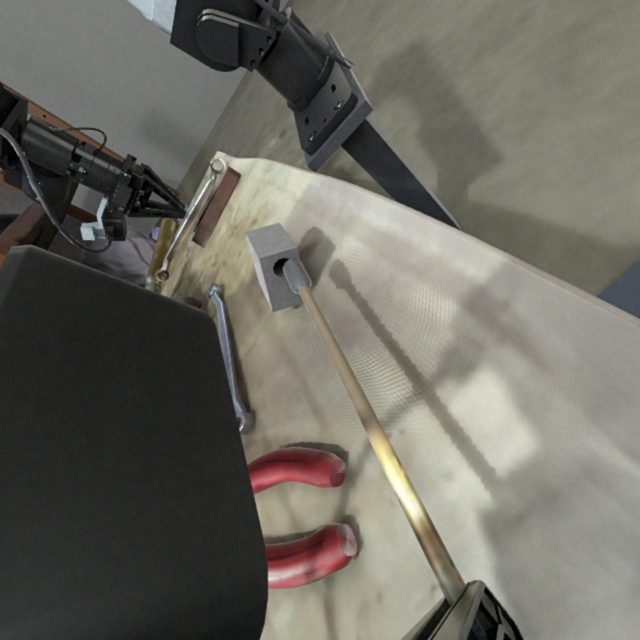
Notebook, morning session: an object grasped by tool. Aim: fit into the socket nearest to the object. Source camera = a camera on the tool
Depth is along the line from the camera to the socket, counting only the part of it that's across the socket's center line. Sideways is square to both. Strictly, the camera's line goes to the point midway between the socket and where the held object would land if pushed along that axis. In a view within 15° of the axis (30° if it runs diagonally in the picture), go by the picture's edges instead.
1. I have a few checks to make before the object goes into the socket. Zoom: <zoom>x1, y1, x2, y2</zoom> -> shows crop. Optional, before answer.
<zoom>240, 210, 340, 310</zoom>
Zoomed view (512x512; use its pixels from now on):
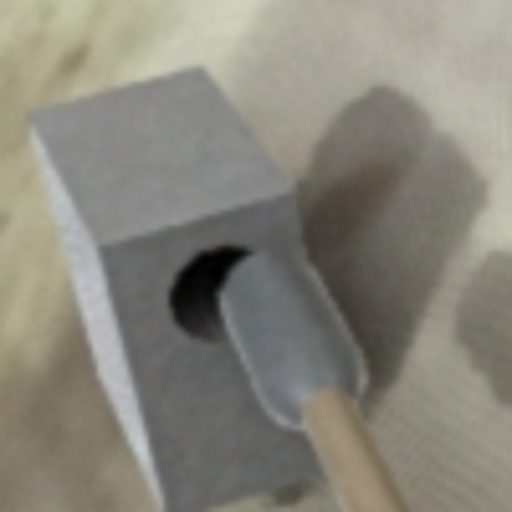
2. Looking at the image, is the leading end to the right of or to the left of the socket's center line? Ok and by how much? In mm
6 mm right
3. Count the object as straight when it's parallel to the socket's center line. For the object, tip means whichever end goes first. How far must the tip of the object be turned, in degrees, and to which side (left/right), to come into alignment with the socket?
3.8 degrees, left
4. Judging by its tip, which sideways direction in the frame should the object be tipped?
Left
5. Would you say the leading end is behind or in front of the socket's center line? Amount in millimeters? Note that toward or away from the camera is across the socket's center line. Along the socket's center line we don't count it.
3 mm in front
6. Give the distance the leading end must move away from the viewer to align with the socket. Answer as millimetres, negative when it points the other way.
3
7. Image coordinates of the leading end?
x=269, y=294
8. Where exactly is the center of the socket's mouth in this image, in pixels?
x=222, y=294
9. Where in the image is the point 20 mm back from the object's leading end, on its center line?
x=310, y=375
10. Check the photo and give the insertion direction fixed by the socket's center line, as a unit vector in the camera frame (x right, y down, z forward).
[-0.38, -0.60, 0.70]
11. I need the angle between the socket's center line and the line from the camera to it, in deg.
33.7
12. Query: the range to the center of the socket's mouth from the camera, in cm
22.9 cm
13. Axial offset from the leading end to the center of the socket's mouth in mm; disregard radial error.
10 mm
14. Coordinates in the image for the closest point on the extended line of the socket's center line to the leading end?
x=244, y=330
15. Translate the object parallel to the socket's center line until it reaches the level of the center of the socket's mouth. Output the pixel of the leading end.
x=246, y=259
